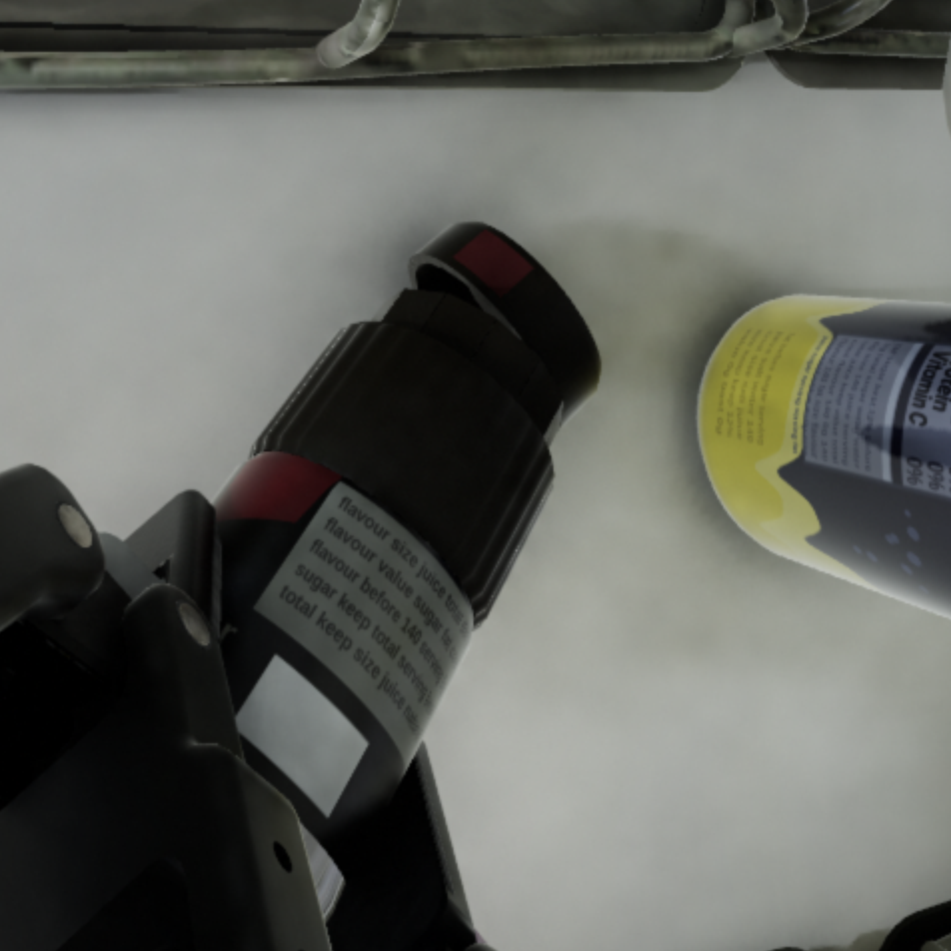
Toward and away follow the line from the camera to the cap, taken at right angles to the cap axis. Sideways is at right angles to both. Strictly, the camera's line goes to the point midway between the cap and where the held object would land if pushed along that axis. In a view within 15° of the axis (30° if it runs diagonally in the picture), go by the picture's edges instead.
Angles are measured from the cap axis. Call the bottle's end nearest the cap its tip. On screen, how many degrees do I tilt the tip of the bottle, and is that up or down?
13°, down

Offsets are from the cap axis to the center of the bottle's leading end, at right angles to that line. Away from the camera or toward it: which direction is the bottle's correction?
Away from the camera.

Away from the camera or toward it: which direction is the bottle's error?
Toward the camera.

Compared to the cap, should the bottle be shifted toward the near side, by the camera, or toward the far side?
Toward the far side, 20 mm.

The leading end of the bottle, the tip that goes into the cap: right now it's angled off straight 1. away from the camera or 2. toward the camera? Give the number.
1

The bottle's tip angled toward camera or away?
away

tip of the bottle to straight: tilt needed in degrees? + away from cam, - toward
-13°
